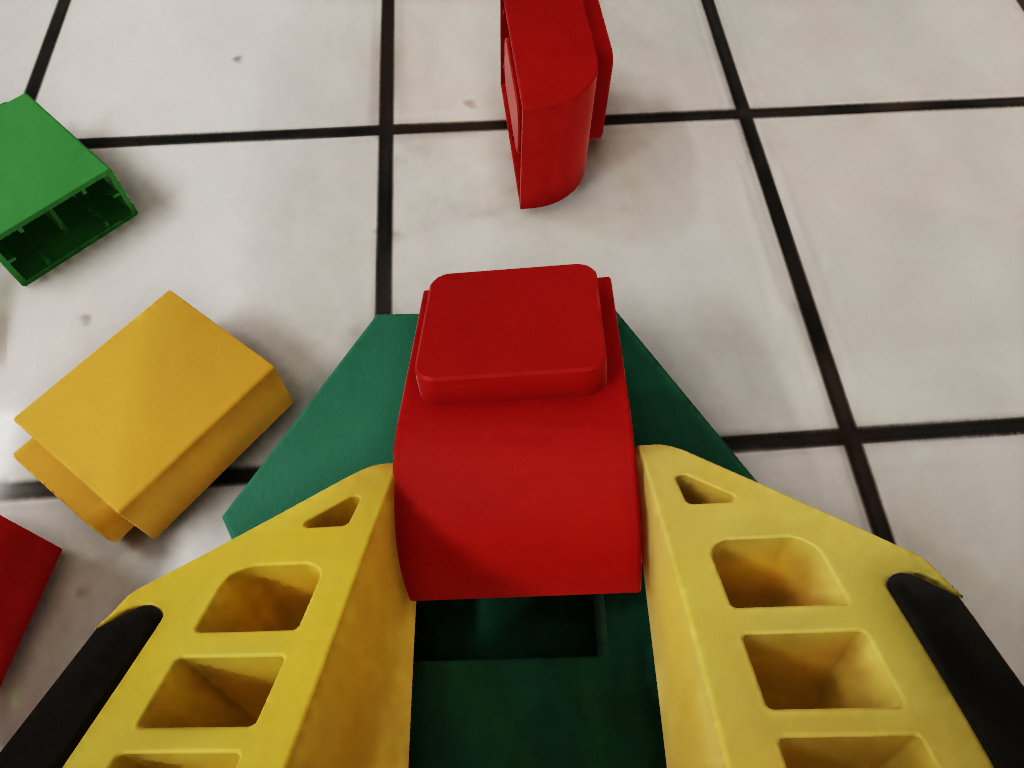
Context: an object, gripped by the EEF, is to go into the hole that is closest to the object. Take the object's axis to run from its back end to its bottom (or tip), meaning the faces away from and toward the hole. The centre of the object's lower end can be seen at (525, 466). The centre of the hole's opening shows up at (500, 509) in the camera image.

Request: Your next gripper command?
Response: Tilt the object's back end 6.8 deg right and 19.6 deg to the near side, pivoting on its bottom. Shift the object 0.4 cm left and 0.3 cm to the near side. Then slide it straight in.

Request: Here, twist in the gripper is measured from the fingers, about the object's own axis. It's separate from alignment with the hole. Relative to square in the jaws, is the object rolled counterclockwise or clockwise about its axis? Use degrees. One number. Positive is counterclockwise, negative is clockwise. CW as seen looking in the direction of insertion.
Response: -0.2

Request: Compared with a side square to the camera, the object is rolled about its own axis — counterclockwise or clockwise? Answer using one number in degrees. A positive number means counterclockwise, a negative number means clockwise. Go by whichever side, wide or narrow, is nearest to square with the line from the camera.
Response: -6.1
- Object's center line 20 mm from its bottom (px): (512, 371)
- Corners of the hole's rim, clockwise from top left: (410, 386), (585, 383), (609, 656), (398, 662)
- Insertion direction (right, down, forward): [-0.01, 0.49, 0.87]
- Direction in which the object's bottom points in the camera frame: [0.10, 0.75, 0.65]
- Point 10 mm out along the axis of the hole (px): (500, 488)
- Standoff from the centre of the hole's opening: 1.1 cm
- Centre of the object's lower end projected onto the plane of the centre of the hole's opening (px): (523, 491)
